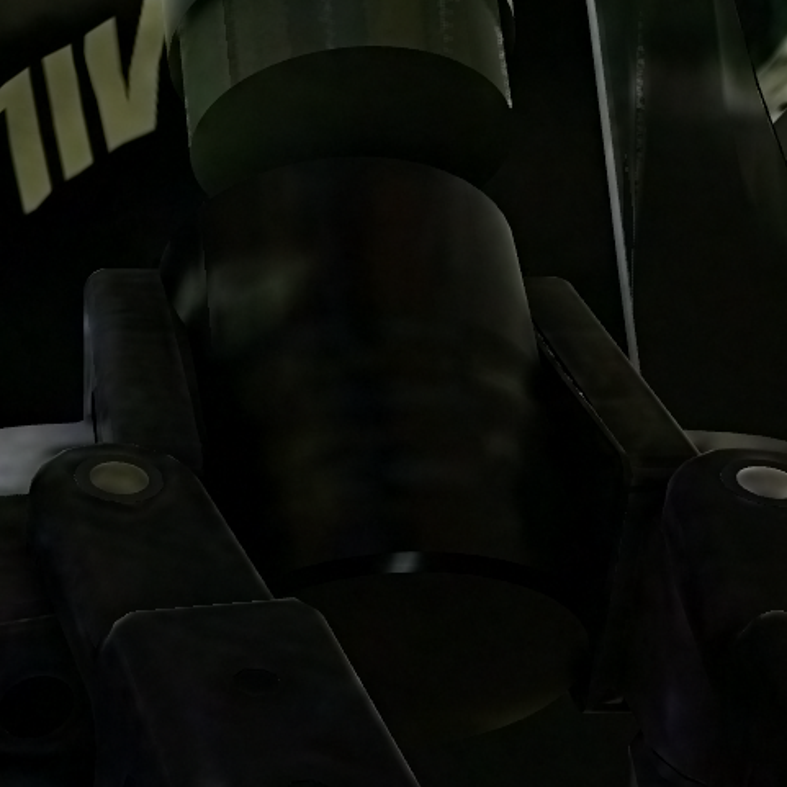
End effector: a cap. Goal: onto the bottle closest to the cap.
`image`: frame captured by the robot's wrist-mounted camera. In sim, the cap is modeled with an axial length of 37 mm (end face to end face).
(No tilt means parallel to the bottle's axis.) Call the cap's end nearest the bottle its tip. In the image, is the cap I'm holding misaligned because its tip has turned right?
No
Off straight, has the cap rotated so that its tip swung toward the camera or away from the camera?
Away from the camera
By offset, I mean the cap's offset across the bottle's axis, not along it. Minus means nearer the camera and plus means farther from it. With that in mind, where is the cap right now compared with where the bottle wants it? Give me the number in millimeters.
+8.1 mm
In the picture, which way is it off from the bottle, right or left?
left
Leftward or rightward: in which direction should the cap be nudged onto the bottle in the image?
Rightward
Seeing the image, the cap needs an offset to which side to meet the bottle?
The right
